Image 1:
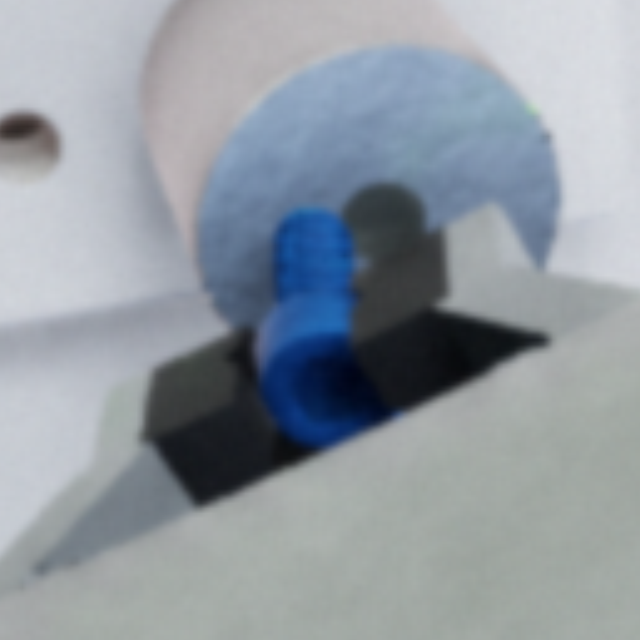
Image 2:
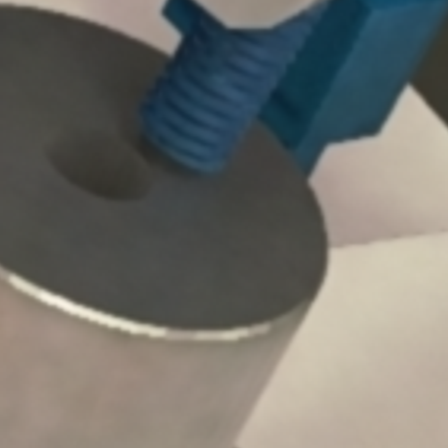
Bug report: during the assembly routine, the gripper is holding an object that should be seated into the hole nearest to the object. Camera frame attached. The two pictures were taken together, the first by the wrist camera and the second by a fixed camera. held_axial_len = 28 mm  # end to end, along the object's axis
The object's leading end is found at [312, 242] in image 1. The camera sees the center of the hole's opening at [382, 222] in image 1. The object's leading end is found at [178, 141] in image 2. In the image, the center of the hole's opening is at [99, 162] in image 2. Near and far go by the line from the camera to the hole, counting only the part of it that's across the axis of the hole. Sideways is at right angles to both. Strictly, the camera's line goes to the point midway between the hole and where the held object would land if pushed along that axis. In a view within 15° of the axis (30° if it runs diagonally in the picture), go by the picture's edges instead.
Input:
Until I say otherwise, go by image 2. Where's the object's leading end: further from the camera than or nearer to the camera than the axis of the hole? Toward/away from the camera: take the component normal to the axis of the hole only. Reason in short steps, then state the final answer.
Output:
Image 2: leading end at [178, 141], hole at [99, 162]
Image 1: leading end at [312, 242], hole at [382, 222]
Let g be the gap along the axis, d the offset away from image 2's camera, and s the offset to the right in image 2
s ≈ 4.5 mm
In image 2 it looks 4.2 mm out along the axis: 0.85 g + 0.53 d = 4.2
In image 1 it looks -7.0 mm across the axis (right is positive): -0.97 d - 0.23 s = -7.0
Solving: g = 1.1 mm, d = 6.1 mm
=> further
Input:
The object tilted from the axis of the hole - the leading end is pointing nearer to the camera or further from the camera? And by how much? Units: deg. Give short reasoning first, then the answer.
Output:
Leading end at [178, 141]
10 mm back along its center line: [242, 38]
If it were straight, that would be at [230, 42]
The difference has a component of 10.7 px further from the camera
At about 6.65 px/mm, that's 10.7 / 6.65 = 1.6 mm
Its back end leans asin(1.6 / 10) = 9° that way, so its leading end points nearer to the camera
=> 9° nearer
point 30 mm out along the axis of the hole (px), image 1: [470, 360]
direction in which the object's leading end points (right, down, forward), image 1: [-0.17, -0.32, 0.93]
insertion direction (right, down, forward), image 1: [-0.33, -0.26, 0.91]
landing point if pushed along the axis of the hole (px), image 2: [172, 152]
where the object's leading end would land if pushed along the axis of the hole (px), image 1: [310, 237]
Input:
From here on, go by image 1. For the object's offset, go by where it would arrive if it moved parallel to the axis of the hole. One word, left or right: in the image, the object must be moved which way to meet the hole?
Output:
right
